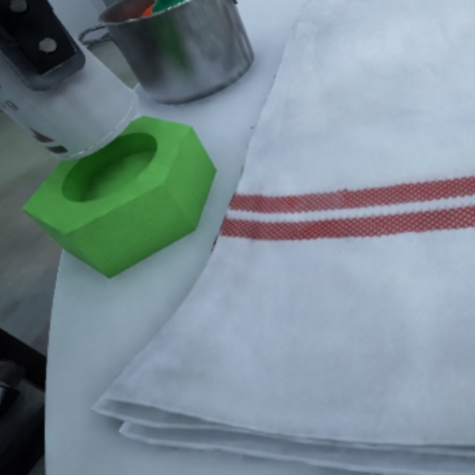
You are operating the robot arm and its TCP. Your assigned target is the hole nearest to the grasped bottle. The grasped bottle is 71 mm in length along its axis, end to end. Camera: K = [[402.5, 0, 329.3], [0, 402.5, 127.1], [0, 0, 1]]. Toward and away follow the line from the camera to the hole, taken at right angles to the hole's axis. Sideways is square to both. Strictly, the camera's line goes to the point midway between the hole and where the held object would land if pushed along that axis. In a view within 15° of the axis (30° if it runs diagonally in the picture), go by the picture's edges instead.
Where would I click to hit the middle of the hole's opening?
(110, 164)

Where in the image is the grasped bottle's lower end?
(96, 123)

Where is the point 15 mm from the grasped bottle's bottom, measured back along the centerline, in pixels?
(73, 100)

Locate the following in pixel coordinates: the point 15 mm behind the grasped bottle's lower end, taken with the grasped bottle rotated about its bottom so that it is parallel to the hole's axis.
(77, 96)

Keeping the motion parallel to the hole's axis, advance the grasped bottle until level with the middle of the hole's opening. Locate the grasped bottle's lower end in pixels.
(117, 151)

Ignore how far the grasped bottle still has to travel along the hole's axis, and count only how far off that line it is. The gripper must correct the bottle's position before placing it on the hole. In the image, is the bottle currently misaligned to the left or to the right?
To the right

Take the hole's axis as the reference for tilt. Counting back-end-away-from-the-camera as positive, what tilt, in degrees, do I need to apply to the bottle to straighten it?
3 degrees

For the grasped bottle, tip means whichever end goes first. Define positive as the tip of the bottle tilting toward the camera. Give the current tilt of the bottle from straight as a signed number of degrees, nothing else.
-3

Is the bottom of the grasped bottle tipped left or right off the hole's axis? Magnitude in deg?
8° right

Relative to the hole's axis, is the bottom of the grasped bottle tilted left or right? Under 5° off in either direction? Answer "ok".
Right

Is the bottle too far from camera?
Yes

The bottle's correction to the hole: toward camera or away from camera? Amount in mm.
Toward camera, 7 mm.

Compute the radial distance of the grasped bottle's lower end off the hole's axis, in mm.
9

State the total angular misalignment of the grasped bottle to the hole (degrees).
8
